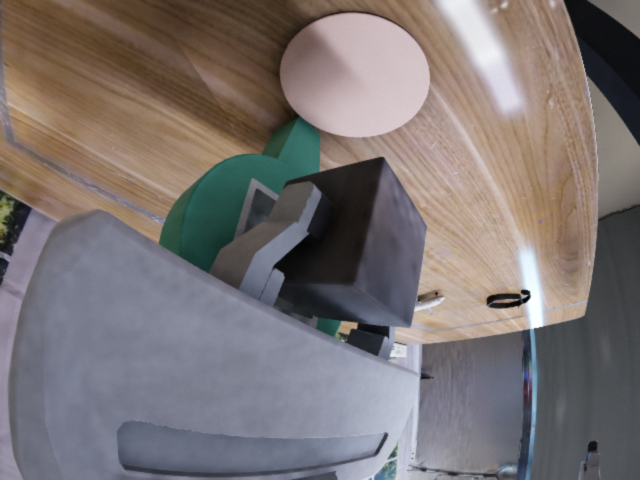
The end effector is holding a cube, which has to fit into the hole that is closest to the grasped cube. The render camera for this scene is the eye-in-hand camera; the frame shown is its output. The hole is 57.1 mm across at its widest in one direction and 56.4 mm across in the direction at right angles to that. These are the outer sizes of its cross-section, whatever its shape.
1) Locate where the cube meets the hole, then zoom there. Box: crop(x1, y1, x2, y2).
crop(130, 130, 430, 430)
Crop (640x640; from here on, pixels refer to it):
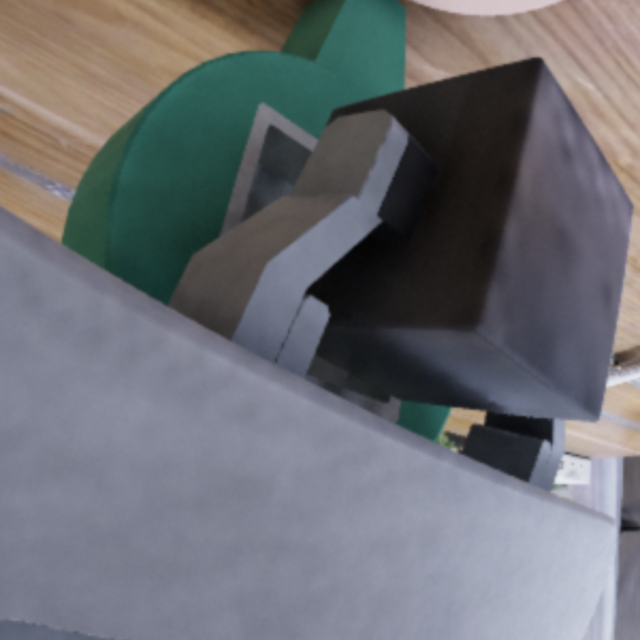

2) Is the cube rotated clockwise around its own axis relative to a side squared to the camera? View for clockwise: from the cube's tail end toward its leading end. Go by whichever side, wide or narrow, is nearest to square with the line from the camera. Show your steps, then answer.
Across its leading end, its midline runs from [330, 364] to [397, 169]
Square to the camera, that would run from [370, 370] to [361, 150]
So it's rolled about 30° clockwise
So: Yes

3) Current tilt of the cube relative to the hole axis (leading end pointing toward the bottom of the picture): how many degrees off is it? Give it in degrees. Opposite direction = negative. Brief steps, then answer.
Leading end at [365, 260]
50 mm back along its center line: [554, 252]
If it were straight, that would be at [549, 207]
The difference has a component of 44.5 px toward the bottom of the picture
At about 5.17 px/mm, that's 44.5 / 5.17 = 8.6 mm
Its tail end leans asin(8.6 / 50) = 10° that way, so its leading end points toward the top of the picture
So: -10

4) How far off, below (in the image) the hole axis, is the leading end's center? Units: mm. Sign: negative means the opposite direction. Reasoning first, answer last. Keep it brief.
Leading end at [365, 260], hole at [329, 268]
Gap along the axis ≈ 13.2 mm
Pushed straight in, it lands at [328, 271]
Its miss has a component of 3.2 px toward the bottom of the picture
Scale that way ≈ 3.92 px/mm
Offset = 3.2 / 3.92 = 0.8 mm
So: 0.8

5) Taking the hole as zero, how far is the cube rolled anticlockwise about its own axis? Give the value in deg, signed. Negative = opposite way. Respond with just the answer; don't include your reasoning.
-4

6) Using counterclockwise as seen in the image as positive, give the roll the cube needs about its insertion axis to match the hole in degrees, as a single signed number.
4

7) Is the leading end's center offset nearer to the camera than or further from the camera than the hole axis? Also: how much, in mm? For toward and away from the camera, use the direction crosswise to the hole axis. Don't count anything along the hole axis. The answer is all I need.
0.5 mm nearer
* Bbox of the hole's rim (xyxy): [212, 122, 412, 404]
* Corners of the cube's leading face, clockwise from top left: [331, 107], [451, 221], [398, 400], [244, 316]
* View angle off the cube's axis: 47°
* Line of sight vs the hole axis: 44°
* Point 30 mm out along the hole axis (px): [419, 241]
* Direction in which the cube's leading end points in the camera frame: [-0.77, 0.06, 0.64]
